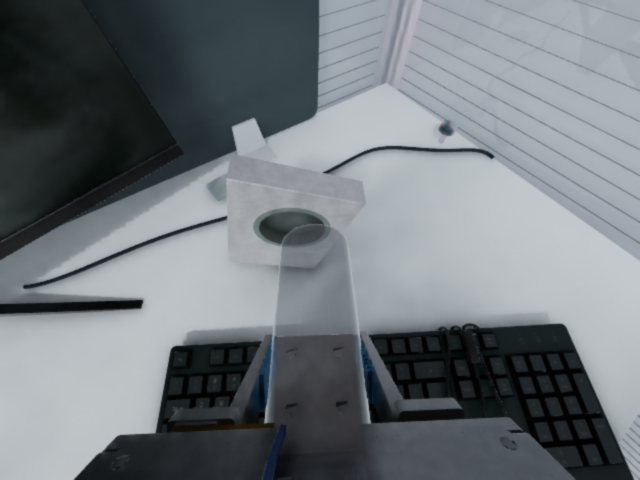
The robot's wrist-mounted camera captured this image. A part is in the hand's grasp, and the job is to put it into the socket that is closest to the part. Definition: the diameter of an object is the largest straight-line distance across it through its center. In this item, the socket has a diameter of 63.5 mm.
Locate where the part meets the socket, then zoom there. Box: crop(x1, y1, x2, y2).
crop(230, 160, 430, 360)
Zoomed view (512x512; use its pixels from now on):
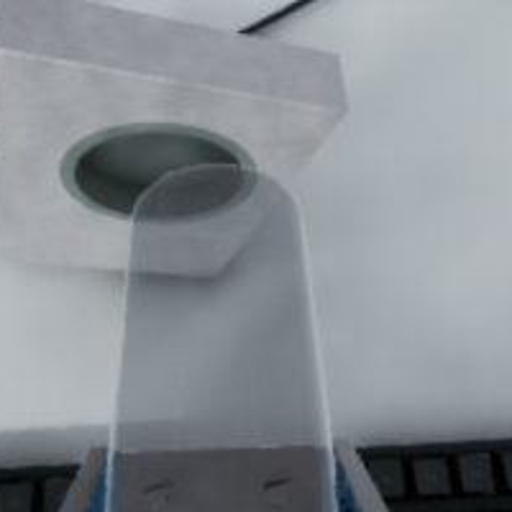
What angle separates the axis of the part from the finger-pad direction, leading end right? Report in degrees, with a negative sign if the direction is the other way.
1
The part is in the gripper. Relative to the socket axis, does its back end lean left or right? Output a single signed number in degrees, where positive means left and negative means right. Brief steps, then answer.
Leading end at (217, 212)
50 mm back along its center line: (219, 337)
If it were straight, that would be at (221, 345)
The difference has a component of 3.4 px left
At about 3.07 px/mm, that's 3.4 / 3.07 = 1.1 mm
Its back end leans asin(1.1 / 50) = 1° that way, so its leading end points right
Final answer: 1
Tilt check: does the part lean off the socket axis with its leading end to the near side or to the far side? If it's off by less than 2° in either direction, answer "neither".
far side
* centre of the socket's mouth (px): (160, 180)
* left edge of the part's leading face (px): (139, 211)
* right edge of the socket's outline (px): (243, 180)
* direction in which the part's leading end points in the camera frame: [-0.02, -0.80, 0.61]
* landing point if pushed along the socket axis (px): (216, 179)
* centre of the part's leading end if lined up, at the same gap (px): (159, 212)
